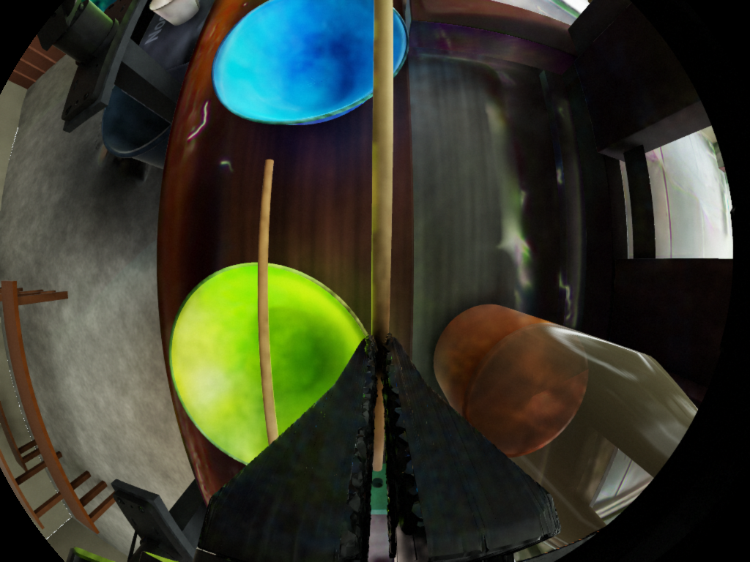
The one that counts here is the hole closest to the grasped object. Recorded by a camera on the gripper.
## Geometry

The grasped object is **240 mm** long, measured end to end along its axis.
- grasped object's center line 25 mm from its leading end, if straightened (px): [377, 450]
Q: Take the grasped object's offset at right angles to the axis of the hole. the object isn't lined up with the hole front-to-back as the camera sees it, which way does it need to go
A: forward, toward the camera
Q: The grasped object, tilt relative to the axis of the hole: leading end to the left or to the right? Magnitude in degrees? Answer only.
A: 0°
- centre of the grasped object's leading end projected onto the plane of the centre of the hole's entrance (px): [377, 477]
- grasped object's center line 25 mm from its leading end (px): [377, 451]
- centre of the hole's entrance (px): [377, 482]
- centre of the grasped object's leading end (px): [377, 466]
